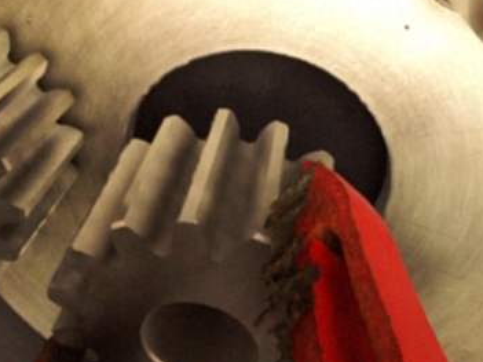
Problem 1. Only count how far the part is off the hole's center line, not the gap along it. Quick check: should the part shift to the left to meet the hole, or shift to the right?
It should shift to the right.

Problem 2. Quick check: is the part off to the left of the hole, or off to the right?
It's off to the left.

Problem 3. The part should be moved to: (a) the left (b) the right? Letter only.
b

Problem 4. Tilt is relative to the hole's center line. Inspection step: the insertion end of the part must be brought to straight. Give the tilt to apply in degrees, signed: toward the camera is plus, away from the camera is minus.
-5°

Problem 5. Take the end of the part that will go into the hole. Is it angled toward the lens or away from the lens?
Toward the lens
